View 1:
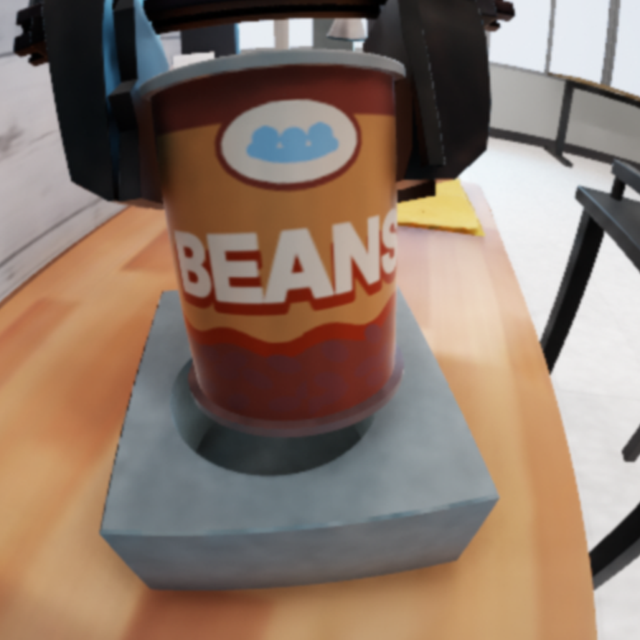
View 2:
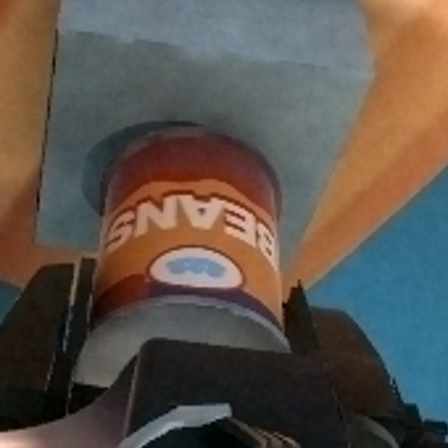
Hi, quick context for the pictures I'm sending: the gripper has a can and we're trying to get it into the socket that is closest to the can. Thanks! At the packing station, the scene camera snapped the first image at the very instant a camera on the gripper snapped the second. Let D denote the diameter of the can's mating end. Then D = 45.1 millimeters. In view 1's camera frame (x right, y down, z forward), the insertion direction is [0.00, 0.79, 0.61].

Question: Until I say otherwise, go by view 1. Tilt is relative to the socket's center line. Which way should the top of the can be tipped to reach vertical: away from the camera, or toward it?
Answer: toward

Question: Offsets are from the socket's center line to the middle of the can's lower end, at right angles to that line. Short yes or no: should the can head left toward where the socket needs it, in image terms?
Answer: Yes

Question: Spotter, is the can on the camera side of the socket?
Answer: No

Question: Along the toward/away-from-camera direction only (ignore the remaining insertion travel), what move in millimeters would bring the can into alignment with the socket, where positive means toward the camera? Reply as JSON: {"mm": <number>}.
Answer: {"mm": 0.9}
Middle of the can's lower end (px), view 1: (295, 366)
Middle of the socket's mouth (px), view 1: (273, 387)
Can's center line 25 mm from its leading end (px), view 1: (285, 252)
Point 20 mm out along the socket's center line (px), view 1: (267, 311)
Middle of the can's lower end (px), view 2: (190, 199)
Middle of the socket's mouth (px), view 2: (170, 184)
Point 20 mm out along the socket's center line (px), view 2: (168, 247)
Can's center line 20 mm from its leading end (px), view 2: (188, 254)
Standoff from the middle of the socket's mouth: 0.49 cm
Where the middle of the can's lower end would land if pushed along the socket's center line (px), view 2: (190, 184)
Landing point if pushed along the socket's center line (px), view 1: (296, 383)
